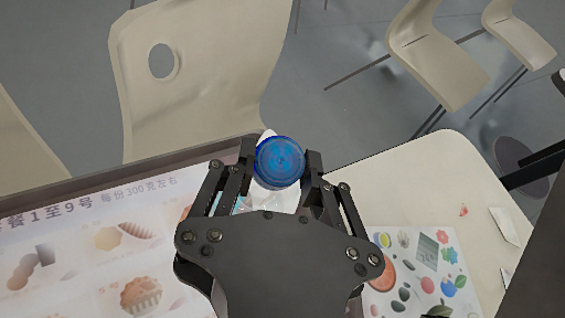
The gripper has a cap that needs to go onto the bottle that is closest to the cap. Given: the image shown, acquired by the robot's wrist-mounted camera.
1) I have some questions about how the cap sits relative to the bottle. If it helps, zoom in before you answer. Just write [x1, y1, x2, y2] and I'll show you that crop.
[210, 100, 330, 220]
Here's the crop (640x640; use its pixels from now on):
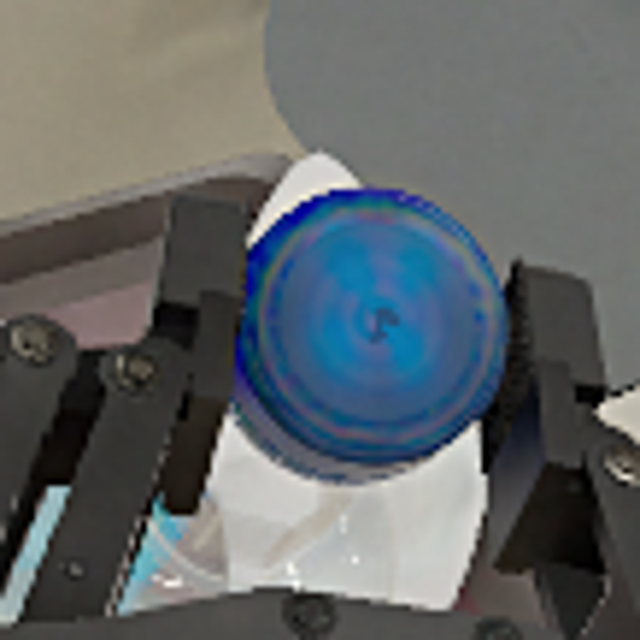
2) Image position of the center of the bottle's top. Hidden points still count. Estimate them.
(272, 440)
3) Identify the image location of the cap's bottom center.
(343, 351)
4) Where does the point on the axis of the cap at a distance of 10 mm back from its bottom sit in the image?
(362, 333)
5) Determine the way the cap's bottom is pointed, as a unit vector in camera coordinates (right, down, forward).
[-0.24, 0.22, 0.95]
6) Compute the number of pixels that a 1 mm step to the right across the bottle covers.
7.4
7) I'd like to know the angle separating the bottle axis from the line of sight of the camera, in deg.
29
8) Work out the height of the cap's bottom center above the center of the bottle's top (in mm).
27.1
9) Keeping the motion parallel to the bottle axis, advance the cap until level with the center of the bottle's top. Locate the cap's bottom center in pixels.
(276, 441)
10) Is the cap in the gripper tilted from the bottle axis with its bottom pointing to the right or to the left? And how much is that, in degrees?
5° right
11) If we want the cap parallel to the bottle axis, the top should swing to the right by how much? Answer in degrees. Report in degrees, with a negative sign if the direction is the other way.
5
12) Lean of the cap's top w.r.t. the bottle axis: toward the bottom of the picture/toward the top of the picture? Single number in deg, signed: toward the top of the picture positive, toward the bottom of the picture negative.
-15
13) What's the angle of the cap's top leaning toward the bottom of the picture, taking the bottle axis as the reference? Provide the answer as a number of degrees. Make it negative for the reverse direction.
15
